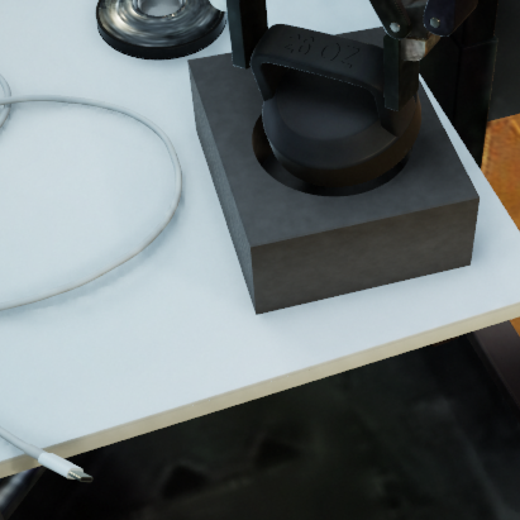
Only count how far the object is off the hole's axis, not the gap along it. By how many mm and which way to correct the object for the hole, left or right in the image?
6.0 mm left
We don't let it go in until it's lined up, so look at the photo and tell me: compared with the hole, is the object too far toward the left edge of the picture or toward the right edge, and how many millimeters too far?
Toward the right edge, 6.0 mm
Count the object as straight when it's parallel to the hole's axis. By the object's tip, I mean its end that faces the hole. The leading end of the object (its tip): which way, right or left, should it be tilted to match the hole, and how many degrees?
Left, 12°
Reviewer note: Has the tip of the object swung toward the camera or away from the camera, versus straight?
The tip has swung 10° away from the camera.
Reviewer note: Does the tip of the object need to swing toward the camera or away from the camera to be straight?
The tip needs to swing 10° toward the camera.
